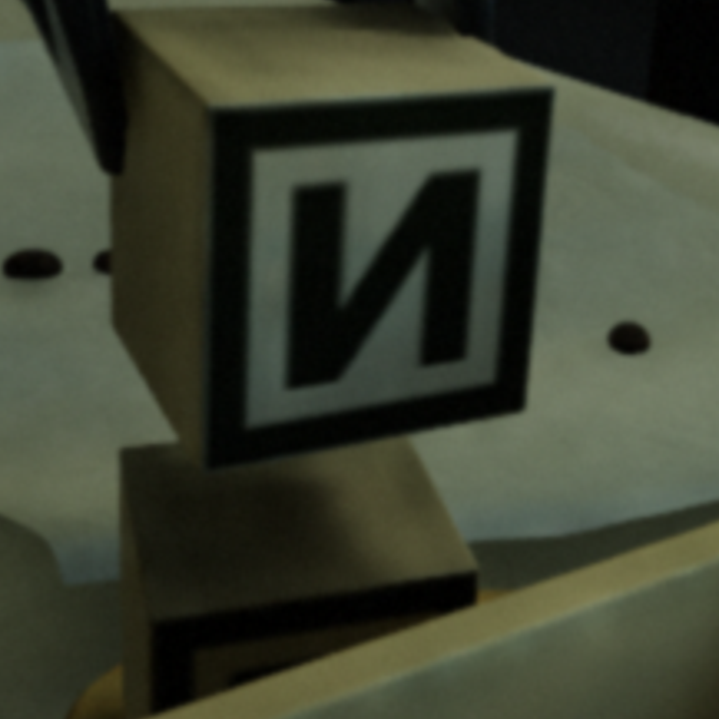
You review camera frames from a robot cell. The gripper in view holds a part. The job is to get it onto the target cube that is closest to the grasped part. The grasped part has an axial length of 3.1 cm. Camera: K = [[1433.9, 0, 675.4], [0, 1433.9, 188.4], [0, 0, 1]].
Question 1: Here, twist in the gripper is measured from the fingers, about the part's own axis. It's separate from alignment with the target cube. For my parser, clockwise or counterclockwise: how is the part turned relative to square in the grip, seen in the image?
counterclockwise
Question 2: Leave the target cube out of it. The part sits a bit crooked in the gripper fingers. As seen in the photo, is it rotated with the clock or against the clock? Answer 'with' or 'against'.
against
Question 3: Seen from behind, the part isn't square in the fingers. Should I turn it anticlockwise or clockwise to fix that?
clockwise
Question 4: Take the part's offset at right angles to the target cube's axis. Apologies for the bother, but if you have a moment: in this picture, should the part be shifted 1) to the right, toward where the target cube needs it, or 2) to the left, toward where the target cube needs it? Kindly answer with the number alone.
2
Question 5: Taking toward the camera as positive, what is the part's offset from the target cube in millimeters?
3 mm
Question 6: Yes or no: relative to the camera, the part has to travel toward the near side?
No
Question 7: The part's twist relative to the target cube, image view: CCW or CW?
CCW
